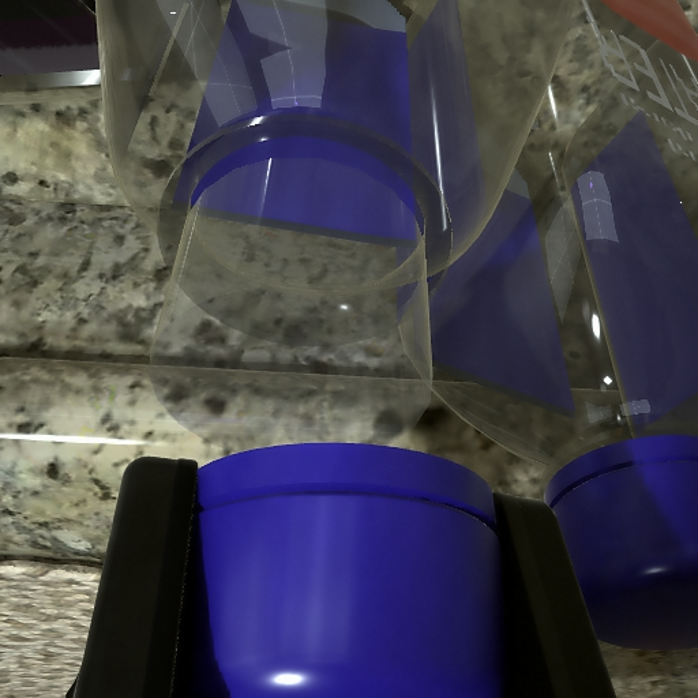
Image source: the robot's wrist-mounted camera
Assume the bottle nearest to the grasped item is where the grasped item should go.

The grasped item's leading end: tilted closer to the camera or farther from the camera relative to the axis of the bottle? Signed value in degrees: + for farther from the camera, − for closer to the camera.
-10
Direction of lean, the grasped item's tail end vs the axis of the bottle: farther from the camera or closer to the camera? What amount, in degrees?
Farther, 10°
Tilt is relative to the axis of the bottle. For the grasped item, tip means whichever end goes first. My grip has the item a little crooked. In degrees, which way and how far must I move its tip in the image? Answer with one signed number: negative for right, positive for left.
-2°
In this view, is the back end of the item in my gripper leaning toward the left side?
No
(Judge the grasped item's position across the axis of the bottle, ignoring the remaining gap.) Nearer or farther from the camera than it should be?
farther
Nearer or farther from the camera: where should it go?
nearer
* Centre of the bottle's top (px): [291, 388]
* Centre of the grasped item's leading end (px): [337, 503]
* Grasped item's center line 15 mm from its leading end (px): [333, 666]
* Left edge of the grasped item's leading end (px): [181, 498]
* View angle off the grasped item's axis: 71°
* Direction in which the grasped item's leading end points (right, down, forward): [0.01, -0.86, 0.51]
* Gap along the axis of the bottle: 5 mm
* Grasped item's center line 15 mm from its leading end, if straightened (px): [330, 659]
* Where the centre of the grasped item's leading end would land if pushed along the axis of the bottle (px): [339, 462]
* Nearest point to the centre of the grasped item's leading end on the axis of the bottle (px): [287, 431]
